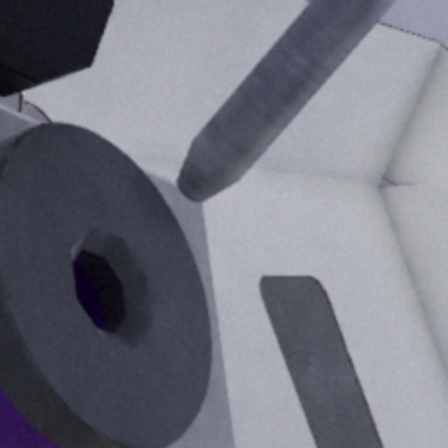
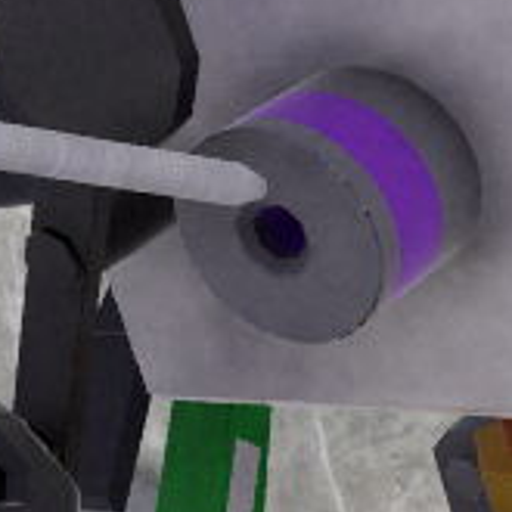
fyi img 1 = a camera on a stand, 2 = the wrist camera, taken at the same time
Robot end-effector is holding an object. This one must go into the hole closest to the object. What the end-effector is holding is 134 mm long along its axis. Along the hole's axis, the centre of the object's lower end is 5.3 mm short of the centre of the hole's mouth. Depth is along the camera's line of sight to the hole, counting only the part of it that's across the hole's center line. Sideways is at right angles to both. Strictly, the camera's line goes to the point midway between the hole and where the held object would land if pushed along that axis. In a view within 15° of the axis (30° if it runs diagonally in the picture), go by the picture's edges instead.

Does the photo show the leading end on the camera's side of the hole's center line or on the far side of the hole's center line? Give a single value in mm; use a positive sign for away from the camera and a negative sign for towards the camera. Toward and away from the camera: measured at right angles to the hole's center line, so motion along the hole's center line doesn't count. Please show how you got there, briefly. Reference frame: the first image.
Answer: The first image: leading end at [187, 193], hole at [112, 287]
The second image: leading end at [259, 188], hole at [272, 237]
Let g be the gap along the axis, d the offset away from the first image's camera, and s the offset downward in the first image
s ≈ -5.4 mm
In the first image it looks 8.6 mm out along the axis: 0.83 g + 0.56 d + 0.01 s = 8.6
In the second image it looks -2.2 mm out along the axis: 0.66 g - 0.75 d + 0.01 s = -2.2
Solving: g = 5.3 mm, d = 7.6 mm
Answer: 7.6
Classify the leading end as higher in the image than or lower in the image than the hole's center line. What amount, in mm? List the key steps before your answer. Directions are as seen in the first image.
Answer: Leading end at [187, 193], hole at [112, 287]
Gap along the axis ≈ 5.3 mm
Pushed straight in, it lands at [137, 210]
Its miss has a component of 65.4 px up in the image
Scale that way ≈ 12.17 px/mm
Offset = 65.4 / 12.17 = 5.4 mm
Answer: Higher, 5.4 mm
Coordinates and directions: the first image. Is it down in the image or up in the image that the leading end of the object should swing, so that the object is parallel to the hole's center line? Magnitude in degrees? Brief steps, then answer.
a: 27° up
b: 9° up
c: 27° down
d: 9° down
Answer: Leading end at [187, 193]
10 mm back along its center line: [261, 108]
If it were straight, that would be at [286, 160]
The difference has a component of 57.9 px up in the image
At about 12.51 px/mm, that's 57.9 / 12.51 = 4.6 mm
Its back end leans asin(4.6 / 10) = 27° that way, so its leading end points down in the image
Answer: a
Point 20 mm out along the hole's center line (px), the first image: [316, 222]
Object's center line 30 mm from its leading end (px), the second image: [60, 155]
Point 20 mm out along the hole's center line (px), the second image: [175, 303]
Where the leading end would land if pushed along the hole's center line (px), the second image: [284, 172]
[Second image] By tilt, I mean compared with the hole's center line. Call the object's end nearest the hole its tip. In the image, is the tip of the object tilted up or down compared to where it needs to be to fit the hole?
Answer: down
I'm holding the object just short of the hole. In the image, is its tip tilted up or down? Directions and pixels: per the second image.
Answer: Down
